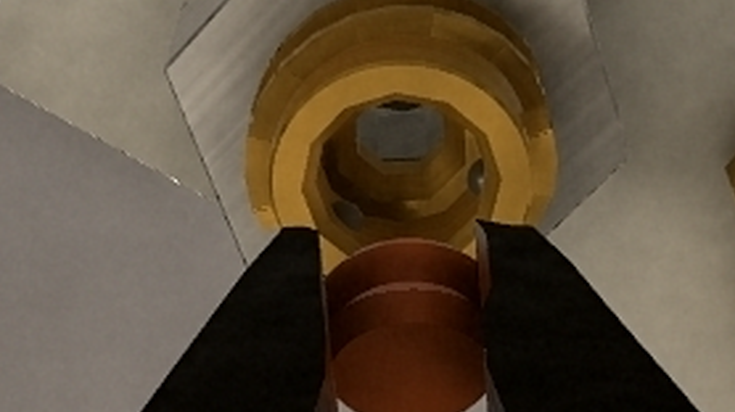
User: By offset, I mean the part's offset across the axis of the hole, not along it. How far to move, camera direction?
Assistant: 2.0 mm away from the camera.

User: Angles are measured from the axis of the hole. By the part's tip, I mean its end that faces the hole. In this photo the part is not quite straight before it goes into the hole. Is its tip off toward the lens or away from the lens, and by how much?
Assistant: Toward the lens, 18°
